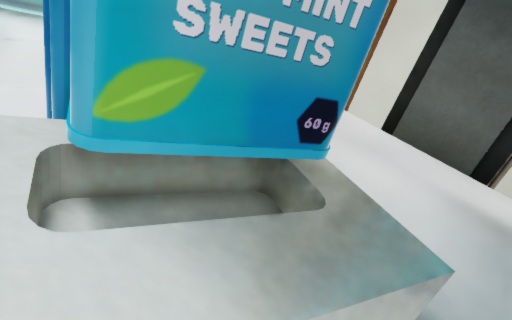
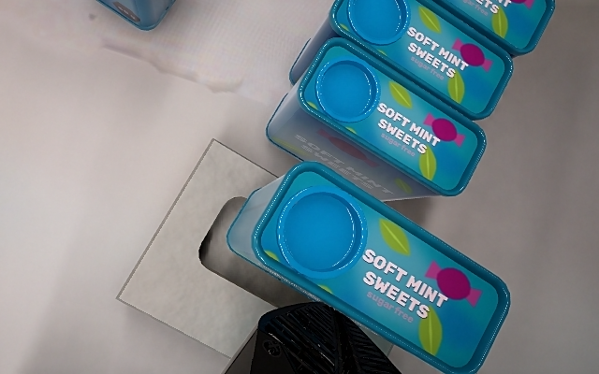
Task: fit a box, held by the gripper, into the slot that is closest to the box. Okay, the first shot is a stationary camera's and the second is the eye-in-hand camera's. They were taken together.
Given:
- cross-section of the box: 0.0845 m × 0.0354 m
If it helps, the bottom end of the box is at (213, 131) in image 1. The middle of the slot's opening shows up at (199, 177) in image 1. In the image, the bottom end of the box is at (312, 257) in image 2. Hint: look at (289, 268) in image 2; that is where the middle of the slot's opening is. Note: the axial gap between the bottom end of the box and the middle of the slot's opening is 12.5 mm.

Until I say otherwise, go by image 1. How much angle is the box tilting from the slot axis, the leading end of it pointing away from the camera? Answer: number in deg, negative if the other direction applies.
-1
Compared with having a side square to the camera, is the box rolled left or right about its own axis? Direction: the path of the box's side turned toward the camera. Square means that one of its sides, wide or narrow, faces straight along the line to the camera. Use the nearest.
Right
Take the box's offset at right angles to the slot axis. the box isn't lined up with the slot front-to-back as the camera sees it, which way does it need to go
forward, toward the camera
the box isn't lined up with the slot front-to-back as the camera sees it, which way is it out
back, away from the camera
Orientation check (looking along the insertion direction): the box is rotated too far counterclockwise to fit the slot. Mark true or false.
False
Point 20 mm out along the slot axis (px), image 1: (213, 122)
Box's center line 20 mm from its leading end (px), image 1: (226, 73)
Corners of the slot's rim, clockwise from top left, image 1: (39, 141), (280, 151), (336, 208), (20, 236)
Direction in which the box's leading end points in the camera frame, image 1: [-0.27, 0.86, 0.43]
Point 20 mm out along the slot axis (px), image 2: (296, 271)
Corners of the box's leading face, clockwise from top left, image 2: (258, 181), (400, 270), (366, 332), (219, 244)
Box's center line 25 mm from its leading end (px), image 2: (325, 259)
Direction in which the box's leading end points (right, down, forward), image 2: [-0.21, 0.09, 0.97]
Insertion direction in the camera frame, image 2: [-0.20, 0.06, 0.98]
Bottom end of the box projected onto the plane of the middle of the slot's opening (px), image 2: (307, 255)
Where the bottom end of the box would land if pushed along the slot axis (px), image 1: (205, 162)
